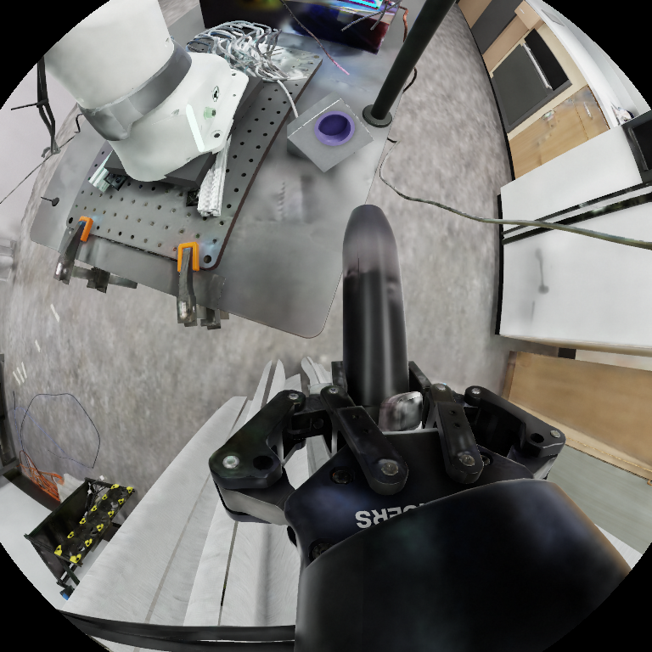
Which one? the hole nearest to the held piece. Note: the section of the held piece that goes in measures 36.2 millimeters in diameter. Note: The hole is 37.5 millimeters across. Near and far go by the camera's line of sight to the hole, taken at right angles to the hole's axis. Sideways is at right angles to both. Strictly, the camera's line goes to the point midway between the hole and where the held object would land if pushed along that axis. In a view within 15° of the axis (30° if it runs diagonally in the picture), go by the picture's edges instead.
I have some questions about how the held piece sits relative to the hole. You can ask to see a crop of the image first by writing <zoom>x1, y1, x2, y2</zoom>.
<zoom>220, 0, 550, 330</zoom>
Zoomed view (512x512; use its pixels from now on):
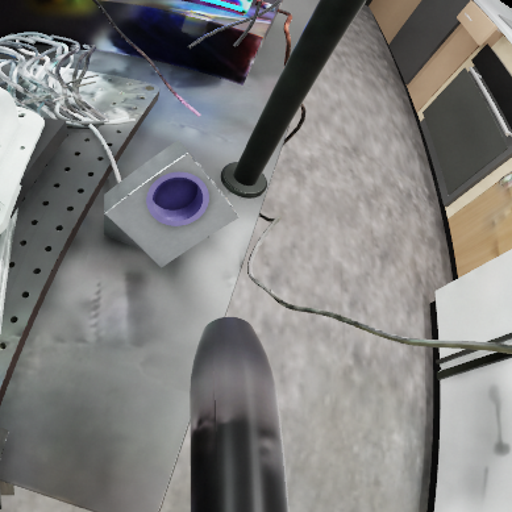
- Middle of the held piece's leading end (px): (228, 331)
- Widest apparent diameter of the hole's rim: 51 px
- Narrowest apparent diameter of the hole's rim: 43 px
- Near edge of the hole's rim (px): (169, 178)
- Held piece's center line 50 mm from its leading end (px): (234, 419)
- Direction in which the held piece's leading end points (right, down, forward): [0.02, -0.96, 0.29]
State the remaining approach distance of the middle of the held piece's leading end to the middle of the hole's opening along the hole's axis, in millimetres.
Hard to tell at this size: about 130 to 164 mm. A closer look would help.
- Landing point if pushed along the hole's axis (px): (183, 213)
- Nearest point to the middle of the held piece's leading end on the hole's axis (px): (221, 312)
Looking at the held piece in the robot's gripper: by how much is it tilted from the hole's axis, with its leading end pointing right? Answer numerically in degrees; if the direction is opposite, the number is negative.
+10.5
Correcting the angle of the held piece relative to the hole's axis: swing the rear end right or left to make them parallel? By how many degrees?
Right, 10.5°
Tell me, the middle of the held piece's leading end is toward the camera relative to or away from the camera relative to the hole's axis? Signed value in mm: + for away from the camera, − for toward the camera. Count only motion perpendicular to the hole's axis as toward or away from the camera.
+12.7
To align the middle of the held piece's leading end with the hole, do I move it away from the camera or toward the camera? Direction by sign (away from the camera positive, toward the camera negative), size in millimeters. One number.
-12.7
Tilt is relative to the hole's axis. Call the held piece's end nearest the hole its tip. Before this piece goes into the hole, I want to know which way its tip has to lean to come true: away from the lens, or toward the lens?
Away from the lens
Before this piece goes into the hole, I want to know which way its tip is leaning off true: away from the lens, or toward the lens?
Toward the lens
